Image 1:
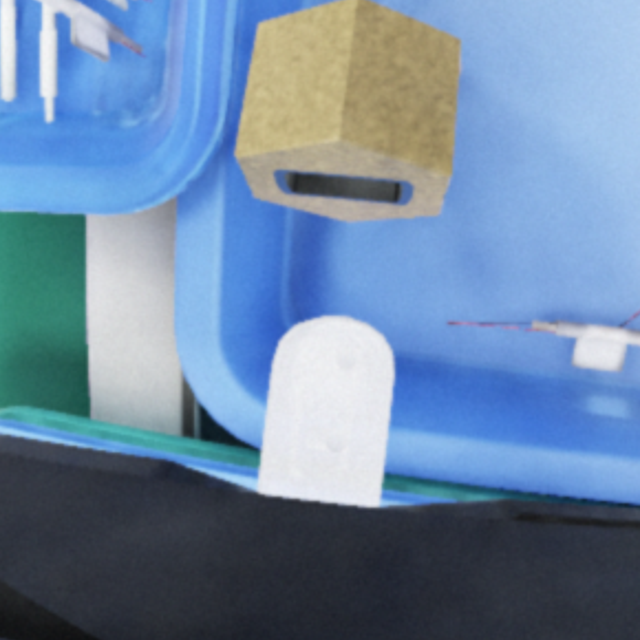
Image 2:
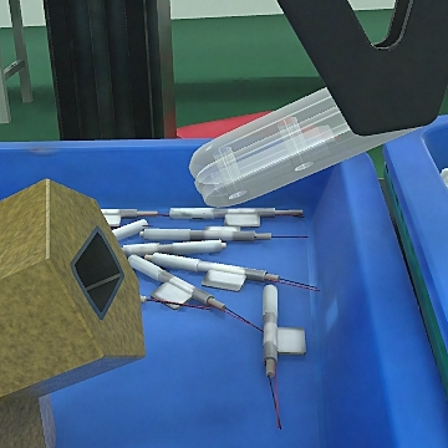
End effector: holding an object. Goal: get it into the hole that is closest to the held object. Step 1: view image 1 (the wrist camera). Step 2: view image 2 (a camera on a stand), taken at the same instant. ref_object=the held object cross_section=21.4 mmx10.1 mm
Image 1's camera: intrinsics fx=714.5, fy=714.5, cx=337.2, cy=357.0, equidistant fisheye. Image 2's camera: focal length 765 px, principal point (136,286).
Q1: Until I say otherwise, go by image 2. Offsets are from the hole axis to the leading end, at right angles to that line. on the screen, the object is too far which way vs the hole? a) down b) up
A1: b
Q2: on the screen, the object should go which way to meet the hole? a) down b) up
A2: a
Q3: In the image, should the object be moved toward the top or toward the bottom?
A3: Bottom
